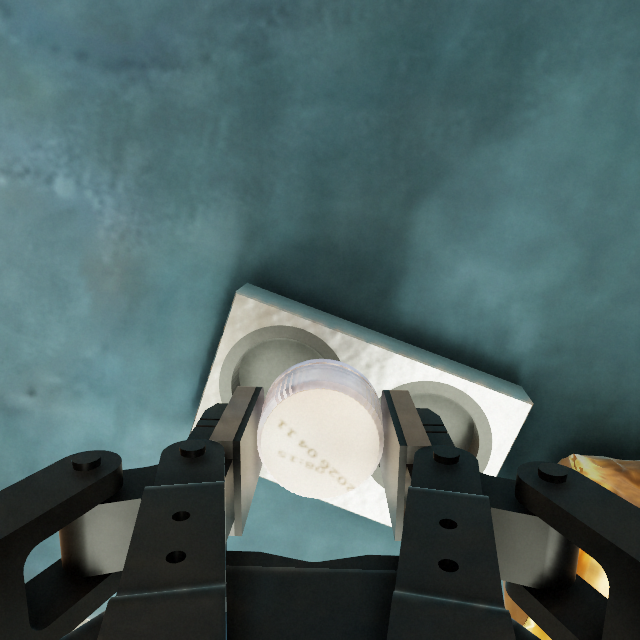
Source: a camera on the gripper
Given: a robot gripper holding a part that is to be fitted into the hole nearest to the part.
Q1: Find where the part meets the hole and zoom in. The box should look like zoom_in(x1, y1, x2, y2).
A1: zoom_in(180, 220, 570, 610)
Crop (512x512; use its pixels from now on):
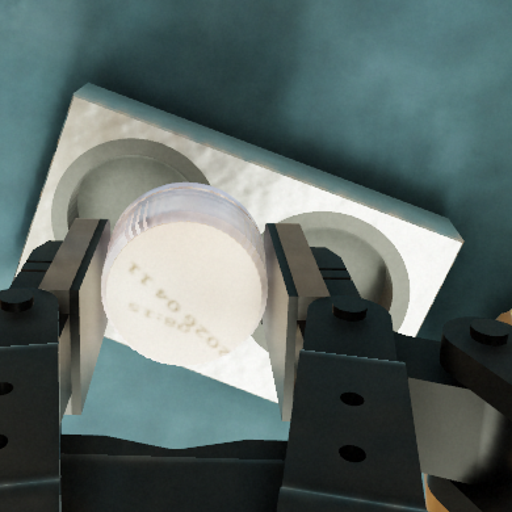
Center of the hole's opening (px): (134, 221)
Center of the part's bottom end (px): (186, 256)
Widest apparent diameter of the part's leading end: 155 px
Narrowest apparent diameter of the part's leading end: 145 px
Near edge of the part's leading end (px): (212, 186)
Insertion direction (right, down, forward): [0.11, -0.23, 0.97]

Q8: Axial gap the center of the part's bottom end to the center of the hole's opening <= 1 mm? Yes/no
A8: No
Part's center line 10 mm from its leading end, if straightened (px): (181, 276)
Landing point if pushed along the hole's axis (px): (195, 219)

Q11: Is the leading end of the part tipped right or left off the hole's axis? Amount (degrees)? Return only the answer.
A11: 4° left

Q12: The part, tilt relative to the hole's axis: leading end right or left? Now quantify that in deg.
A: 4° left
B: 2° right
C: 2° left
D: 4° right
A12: A

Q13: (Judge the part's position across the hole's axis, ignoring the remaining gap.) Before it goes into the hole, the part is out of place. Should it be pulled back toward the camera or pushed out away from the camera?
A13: Pushed out

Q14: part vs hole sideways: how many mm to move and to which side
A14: 14 mm, left

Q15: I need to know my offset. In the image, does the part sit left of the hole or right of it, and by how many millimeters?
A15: Right of it, 14 mm
